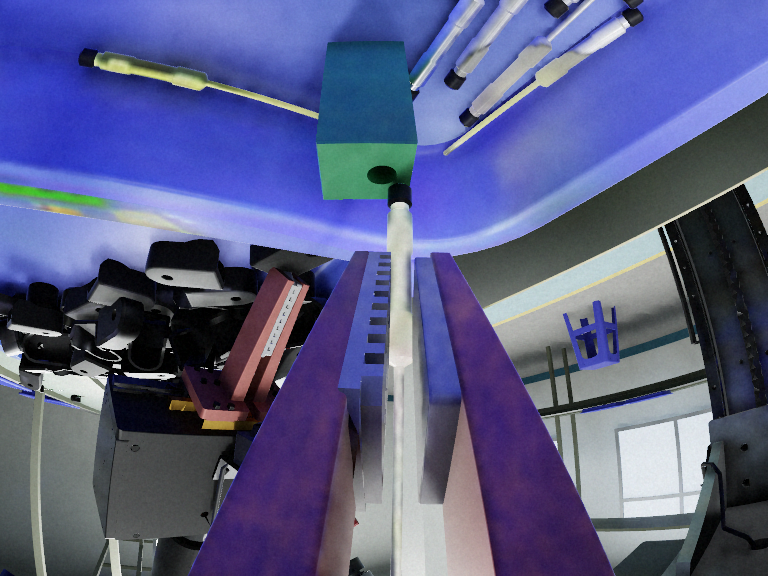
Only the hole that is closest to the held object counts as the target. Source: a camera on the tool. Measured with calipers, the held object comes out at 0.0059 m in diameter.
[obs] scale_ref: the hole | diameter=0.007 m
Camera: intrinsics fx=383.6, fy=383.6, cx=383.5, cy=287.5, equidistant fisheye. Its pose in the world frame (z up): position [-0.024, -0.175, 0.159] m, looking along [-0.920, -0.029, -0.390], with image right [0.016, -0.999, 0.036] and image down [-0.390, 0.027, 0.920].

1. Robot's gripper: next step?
Tilt the held object's rear end 3° right, pivoting on its leading end. Move the held object 4.0 mm left and 4.1 mm towards the camera. Then slide it straight in.

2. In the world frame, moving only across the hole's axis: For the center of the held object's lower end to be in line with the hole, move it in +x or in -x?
+x

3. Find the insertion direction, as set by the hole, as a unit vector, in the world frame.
[0.00, 0.00, -1.00]

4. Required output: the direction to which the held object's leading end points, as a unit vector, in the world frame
[-0.01, -0.06, -1.00]
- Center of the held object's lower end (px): (399,188)
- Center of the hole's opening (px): (381,175)
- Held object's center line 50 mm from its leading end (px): (398,402)
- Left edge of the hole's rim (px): (366,176)
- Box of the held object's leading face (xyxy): [387, 181, 411, 195]
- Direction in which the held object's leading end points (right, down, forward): [0.02, -0.91, 0.40]
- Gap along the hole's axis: 1.2 mm
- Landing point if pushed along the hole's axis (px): (399,184)
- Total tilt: 3°
